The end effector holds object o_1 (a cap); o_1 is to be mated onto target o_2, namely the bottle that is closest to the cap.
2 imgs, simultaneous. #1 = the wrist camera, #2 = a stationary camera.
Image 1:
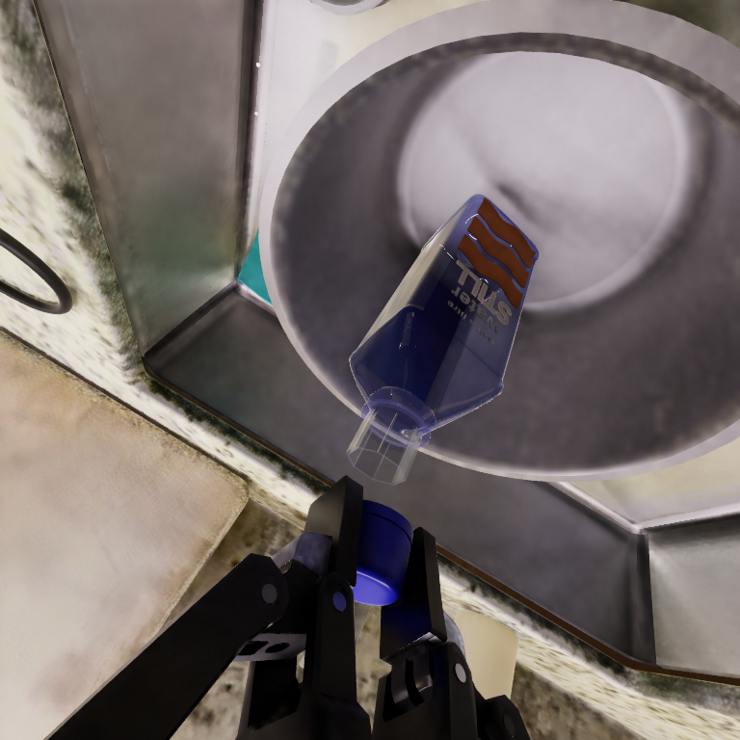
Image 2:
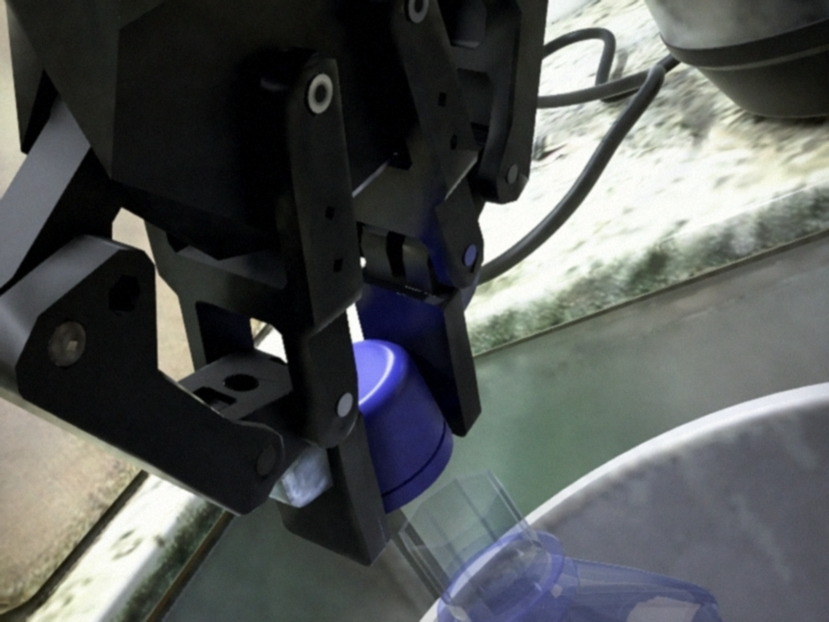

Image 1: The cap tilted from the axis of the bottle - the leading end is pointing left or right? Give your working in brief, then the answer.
Leading end at [371, 523]
20 mm back along its center line: [356, 579]
If it were straight, that would be at [347, 579]
The difference has a component of 8.3 px right
At about 3.04 px/mm, that's 8.3 / 3.04 = 2.7 mm
Its back end leans asin(2.7 / 20) = 8° that way, so its leading end points left
Final answer: left
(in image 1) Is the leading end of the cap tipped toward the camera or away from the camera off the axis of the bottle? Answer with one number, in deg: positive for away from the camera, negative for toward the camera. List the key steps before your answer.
If it were straight, the cap would be seen about 73° from end-on
It's seen about 64° from end-on
Its back end leans 73 - 64 = 9° toward the camera, so its leading end points away from the camera
Final answer: 9
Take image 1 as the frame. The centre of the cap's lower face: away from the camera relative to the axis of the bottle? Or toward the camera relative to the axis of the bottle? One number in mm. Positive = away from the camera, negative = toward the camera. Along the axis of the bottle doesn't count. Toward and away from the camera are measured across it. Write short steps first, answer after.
Image 1: leading end at [371, 523], bottle at [375, 466]
Image 2: leading end at [382, 465], bottle at [449, 509]
Let g be the gap along the axis, d the offset away from image 1's camera, and s the offset to the right in image 1
s ≈ 7.7 mm
In image 1 it looks 19.1 mm out along the axis: 0.91 g + 0.42 d - 0.01 s = 19.1
In image 2 it looks -6.3 mm across the axis (right is positive): -0.89 d - 0.45 s = -6.3
Solving: g = 19.6 mm, d = 3.2 mm
Final answer: 3.2
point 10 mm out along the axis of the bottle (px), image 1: [364, 488]
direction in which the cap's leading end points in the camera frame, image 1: [0.25, -0.62, 0.74]
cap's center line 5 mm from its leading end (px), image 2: [372, 447]
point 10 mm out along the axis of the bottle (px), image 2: [425, 474]
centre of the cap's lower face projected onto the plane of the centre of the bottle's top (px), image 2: [431, 536]
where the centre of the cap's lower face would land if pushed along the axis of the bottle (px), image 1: [391, 478]
